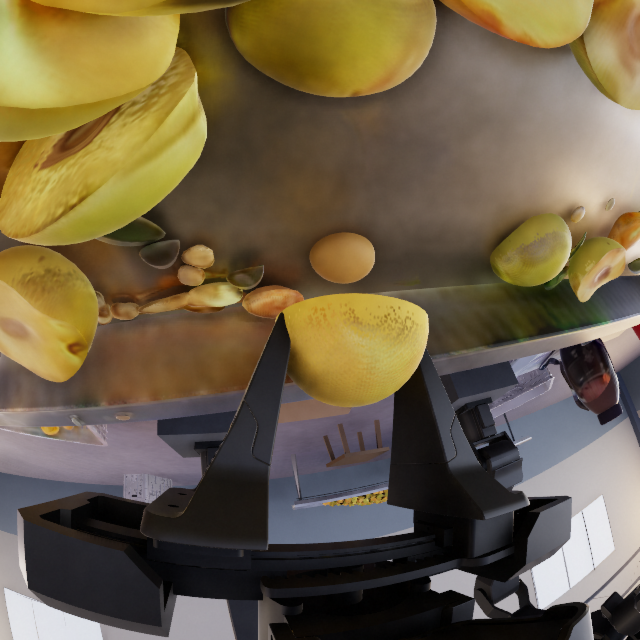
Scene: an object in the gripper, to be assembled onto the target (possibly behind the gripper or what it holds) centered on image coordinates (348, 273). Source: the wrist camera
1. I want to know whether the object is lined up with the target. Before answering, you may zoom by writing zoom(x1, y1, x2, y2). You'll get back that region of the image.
zoom(220, 250, 450, 480)
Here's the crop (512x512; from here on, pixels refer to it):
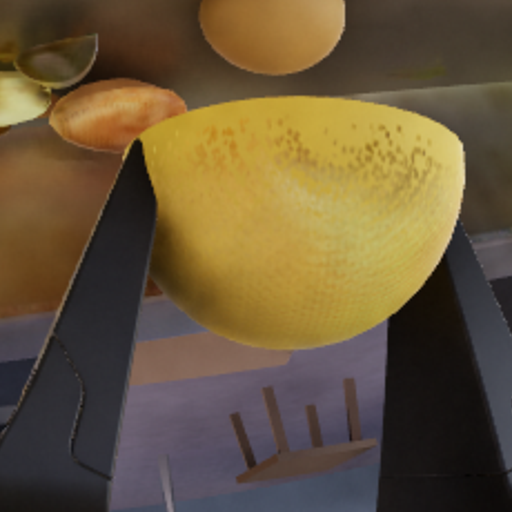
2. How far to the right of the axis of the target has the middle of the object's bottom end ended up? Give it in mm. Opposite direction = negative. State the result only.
-5.2
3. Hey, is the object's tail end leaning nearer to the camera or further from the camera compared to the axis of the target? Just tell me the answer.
Further
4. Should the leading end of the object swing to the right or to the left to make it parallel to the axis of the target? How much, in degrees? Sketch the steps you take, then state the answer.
Leading end at (294, 172)
30 mm back along its center line: (288, 348)
If it were straight, that would be at (339, 334)
The difference has a component of 54.8 px to the left
At about 6.39 px/mm, that's 54.8 / 6.39 = 8.6 mm
Its tail end leans asin(8.6 / 30) = 17° that way, so its leading end points to the right
=> 17° left
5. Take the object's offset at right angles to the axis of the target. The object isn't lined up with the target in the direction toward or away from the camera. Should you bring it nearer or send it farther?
Farther
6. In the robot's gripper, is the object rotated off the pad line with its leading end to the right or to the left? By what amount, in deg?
0°
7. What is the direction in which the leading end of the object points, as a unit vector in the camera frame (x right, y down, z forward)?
[0.06, -0.93, 0.36]
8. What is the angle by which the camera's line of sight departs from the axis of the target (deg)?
49
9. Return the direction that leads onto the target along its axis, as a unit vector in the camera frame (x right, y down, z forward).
[-0.18, -0.81, 0.56]
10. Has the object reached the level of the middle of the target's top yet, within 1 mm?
No
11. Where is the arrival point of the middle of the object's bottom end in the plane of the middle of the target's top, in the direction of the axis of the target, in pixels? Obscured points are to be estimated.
(255, 39)
